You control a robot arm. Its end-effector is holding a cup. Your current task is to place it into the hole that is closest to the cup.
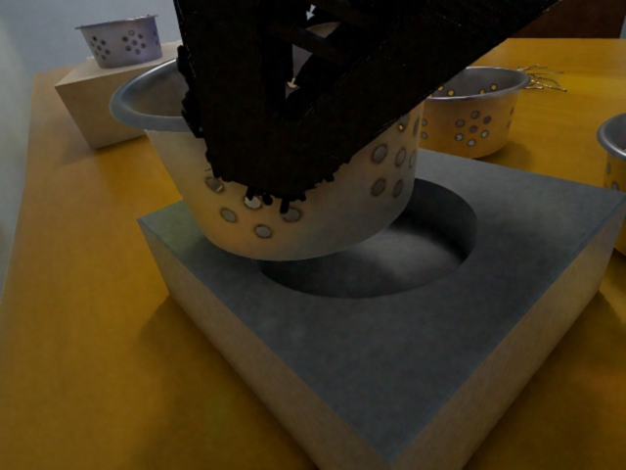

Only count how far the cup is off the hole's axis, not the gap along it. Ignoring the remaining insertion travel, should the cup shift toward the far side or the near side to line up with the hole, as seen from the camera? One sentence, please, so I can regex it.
It should shift toward the near side.

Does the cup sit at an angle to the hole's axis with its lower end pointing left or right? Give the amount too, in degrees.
Right, 1 degree

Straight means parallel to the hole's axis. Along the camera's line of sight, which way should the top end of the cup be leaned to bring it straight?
Away from the camera

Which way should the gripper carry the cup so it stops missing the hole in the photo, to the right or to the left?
It should carry it to the right.

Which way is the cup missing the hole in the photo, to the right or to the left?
It's missing it to the left.

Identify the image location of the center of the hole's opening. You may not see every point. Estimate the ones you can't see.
[357, 221]

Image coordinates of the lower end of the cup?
[303, 194]

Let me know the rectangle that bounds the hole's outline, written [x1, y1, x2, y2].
[246, 174, 479, 298]

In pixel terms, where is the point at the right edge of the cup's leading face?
[409, 178]

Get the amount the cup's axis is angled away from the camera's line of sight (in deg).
59 degrees

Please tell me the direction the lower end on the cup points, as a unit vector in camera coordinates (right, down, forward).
[0.15, 0.79, 0.60]

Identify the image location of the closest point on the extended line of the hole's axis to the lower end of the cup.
[355, 194]

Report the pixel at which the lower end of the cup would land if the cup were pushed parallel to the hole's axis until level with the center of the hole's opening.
[308, 220]
